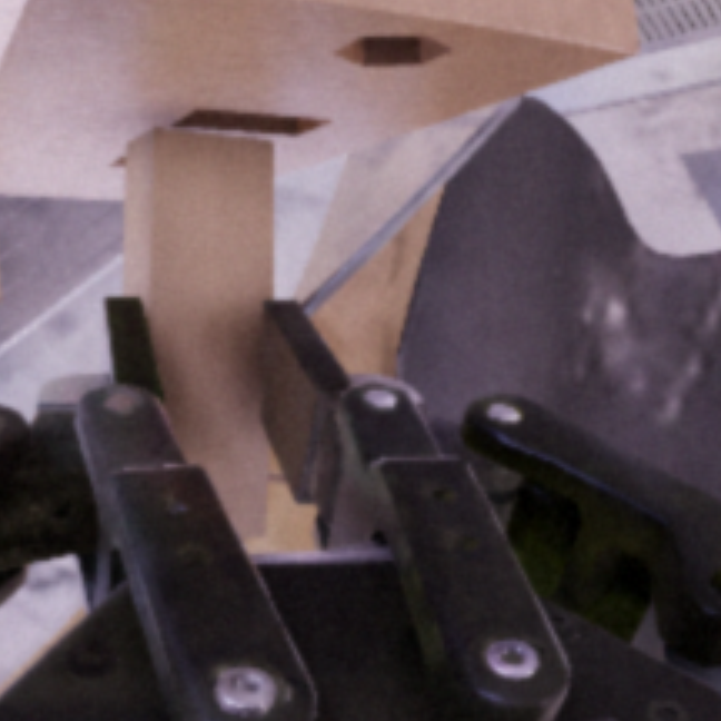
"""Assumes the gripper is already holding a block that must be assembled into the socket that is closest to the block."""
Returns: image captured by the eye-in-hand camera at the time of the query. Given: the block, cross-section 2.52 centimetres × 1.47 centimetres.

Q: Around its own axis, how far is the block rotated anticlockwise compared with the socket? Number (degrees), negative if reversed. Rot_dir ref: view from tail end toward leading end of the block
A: -6

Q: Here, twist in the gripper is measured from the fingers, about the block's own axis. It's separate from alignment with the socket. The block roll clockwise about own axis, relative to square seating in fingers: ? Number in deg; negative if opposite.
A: 14

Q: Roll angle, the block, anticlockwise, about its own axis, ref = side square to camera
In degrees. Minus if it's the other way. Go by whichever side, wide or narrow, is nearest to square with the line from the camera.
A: -24

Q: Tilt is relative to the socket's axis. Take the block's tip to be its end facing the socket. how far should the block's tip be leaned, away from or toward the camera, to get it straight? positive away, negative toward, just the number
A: -2°
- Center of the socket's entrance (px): x=251, y=123
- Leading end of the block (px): x=198, y=141
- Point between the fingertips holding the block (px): x=195, y=346
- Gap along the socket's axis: 3.6 mm
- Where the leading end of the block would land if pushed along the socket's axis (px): x=198, y=122
